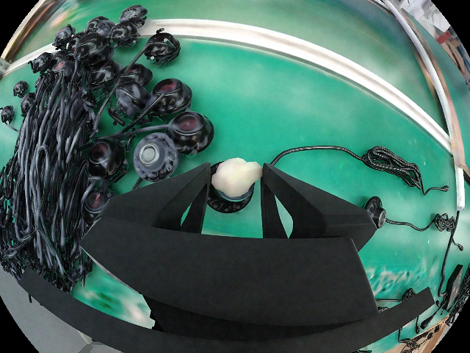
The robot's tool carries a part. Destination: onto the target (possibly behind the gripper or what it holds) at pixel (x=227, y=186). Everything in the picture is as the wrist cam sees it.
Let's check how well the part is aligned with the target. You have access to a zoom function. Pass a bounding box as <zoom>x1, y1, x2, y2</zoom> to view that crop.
<zoom>180, 140, 280, 240</zoom>
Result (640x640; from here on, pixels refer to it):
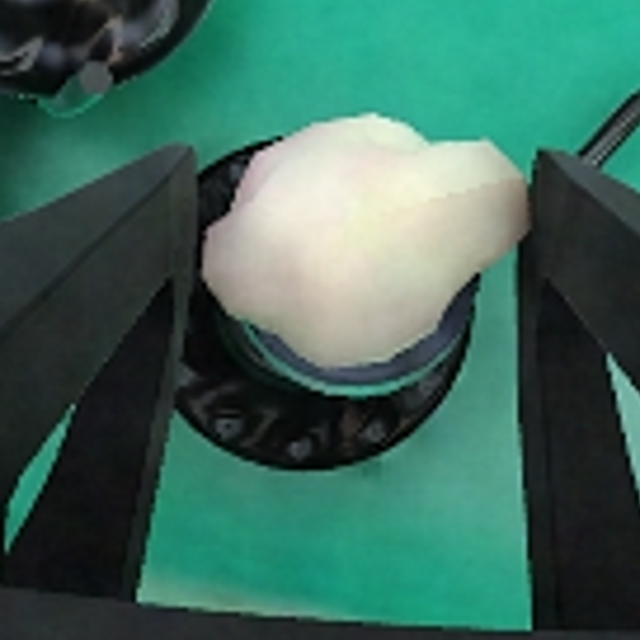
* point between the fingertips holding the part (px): [360, 201]
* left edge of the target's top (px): [219, 296]
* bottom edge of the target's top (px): [304, 382]
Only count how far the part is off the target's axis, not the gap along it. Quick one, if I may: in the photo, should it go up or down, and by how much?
Down, 1.7 mm
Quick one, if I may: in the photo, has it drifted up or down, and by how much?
Up, 1.7 mm
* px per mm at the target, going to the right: 9.1
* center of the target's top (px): [304, 296]
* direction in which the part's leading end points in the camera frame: [-0.03, 0.29, 0.96]
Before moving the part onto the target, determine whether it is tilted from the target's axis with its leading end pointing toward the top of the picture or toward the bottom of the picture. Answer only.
down
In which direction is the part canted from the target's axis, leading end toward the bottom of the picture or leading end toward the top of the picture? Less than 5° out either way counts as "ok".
down
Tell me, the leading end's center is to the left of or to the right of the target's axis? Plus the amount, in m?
0.0051 m right
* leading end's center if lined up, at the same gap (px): [304, 292]
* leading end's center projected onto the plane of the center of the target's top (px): [351, 281]
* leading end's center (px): [354, 276]
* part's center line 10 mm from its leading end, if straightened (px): [358, 268]
